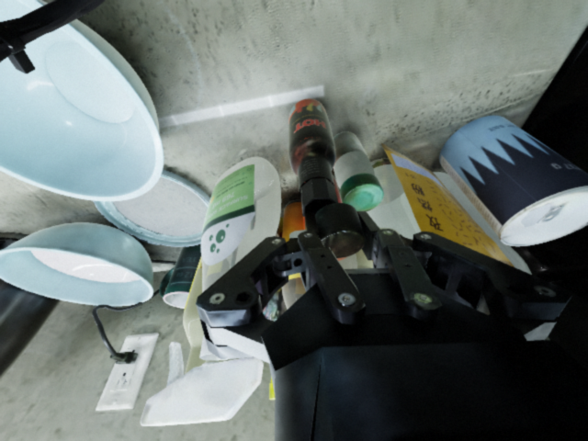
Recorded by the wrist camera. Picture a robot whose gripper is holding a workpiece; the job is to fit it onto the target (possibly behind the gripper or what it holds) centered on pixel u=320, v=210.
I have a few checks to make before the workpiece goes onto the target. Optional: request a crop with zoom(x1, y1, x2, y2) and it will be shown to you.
zoom(280, 150, 390, 260)
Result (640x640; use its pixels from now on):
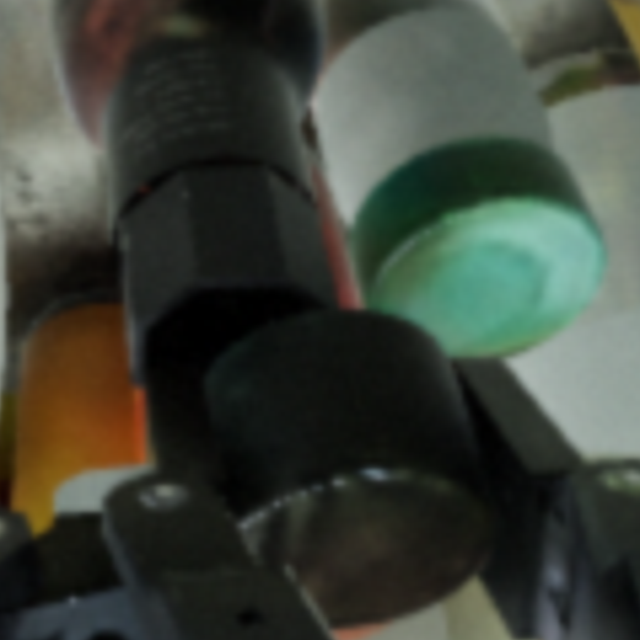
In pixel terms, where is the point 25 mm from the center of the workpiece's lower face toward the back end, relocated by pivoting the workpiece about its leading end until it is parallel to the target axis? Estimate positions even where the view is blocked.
(355, 557)
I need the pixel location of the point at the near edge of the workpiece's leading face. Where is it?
(307, 309)
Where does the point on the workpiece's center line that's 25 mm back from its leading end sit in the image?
(355, 555)
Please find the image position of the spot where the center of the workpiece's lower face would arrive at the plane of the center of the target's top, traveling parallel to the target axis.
(316, 375)
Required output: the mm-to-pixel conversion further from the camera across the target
5.1
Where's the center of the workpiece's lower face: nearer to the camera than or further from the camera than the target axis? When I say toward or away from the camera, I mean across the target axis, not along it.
further
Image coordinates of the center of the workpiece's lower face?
(321, 400)
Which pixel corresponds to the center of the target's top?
(234, 352)
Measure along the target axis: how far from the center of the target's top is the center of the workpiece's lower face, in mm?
4.5 mm
